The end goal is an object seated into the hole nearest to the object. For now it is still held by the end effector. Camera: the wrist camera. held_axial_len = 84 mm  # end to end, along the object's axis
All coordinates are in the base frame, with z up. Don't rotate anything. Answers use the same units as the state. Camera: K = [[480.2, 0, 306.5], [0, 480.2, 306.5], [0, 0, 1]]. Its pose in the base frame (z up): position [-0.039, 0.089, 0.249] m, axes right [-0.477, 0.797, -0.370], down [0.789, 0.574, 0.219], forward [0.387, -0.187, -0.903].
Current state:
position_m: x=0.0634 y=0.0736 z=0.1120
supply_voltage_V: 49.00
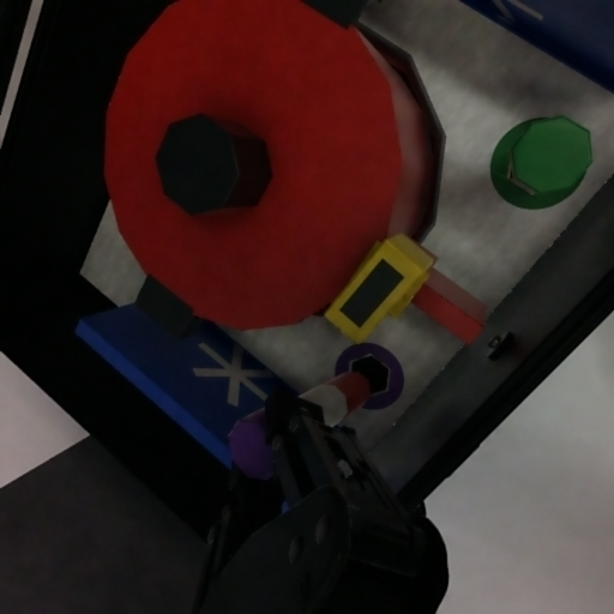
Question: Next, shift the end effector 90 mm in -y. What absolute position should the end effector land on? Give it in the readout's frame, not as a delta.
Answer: x=0.0634 y=-0.0164 z=0.1120

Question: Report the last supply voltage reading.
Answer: 49.00 V
